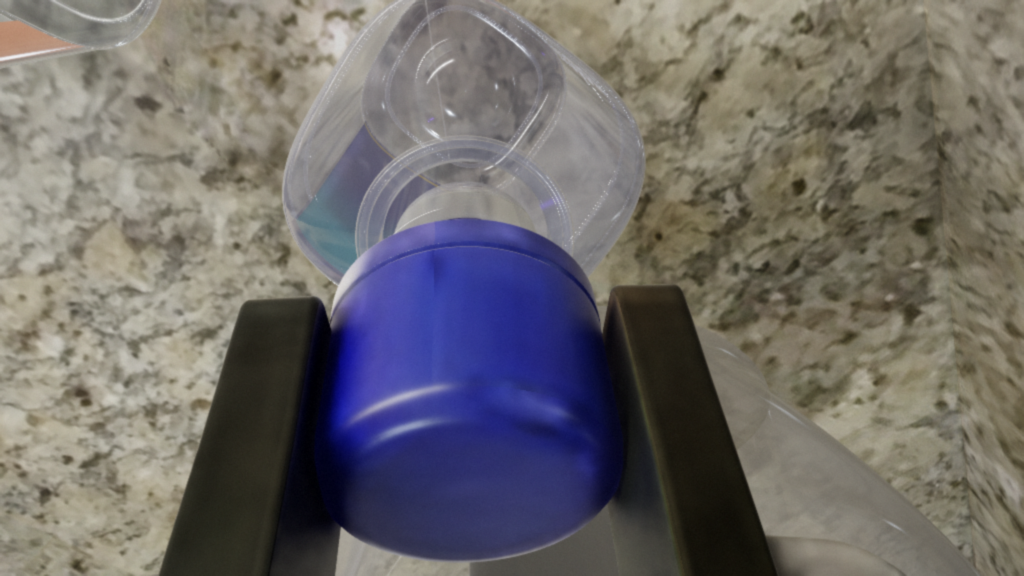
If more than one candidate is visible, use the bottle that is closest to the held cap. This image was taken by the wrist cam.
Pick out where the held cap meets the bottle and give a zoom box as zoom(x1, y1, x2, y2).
zoom(160, 26, 710, 576)
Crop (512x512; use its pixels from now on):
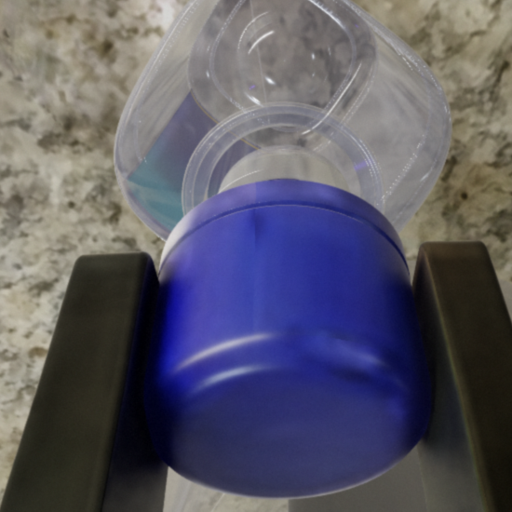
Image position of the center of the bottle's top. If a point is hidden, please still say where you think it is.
(285, 254)
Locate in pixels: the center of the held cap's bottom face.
(285, 275)
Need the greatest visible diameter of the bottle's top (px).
187 px
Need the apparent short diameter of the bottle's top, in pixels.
167 px
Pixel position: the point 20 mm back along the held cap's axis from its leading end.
(288, 412)
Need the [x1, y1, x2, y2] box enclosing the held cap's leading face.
[161, 177, 404, 350]
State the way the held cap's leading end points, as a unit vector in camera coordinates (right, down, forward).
[-0.07, -0.68, 0.73]
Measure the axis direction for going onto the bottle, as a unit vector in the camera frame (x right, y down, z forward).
[-0.07, -0.42, 0.91]
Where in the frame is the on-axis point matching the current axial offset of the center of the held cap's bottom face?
(285, 274)
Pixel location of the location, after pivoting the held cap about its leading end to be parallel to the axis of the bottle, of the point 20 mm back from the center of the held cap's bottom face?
(285, 369)
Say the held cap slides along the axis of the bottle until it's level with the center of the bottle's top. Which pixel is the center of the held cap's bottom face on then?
(284, 254)
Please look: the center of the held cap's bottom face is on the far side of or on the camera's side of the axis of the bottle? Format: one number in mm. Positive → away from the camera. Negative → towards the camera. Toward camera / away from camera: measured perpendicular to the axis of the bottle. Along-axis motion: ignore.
0
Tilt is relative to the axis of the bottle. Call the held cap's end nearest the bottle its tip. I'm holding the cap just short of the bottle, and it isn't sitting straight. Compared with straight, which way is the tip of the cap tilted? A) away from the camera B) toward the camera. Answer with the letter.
B
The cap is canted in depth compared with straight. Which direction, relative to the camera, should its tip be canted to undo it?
Away from the camera
